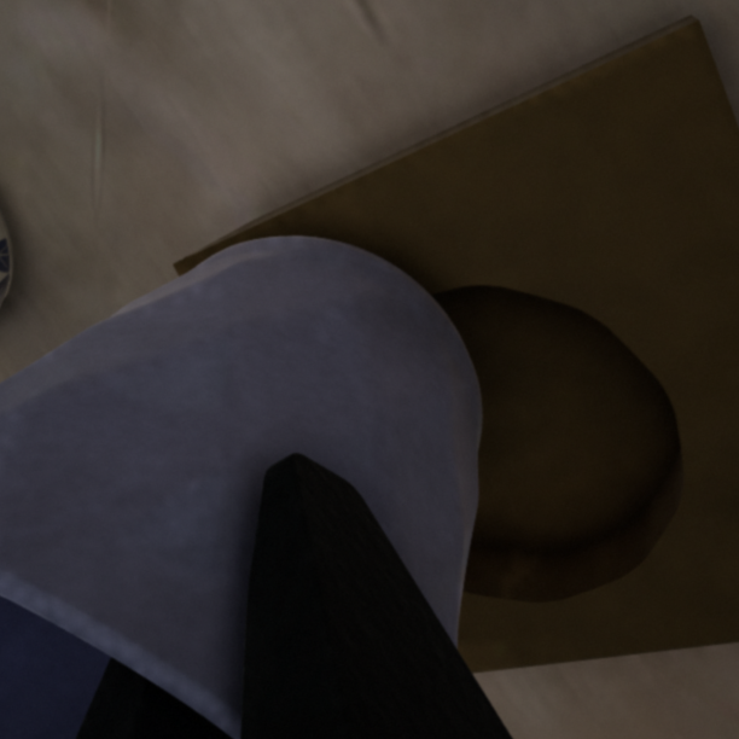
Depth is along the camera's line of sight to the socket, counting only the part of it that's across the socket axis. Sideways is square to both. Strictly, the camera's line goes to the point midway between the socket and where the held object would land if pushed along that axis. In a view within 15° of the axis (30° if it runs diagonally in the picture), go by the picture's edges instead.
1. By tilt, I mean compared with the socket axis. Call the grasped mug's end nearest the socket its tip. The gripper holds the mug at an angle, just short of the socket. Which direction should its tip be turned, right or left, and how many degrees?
Right, 5.0 degrees
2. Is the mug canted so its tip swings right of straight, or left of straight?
Left
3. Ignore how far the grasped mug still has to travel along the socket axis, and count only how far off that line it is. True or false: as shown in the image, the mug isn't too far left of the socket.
False
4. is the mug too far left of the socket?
yes
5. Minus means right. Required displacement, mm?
-37.8 mm
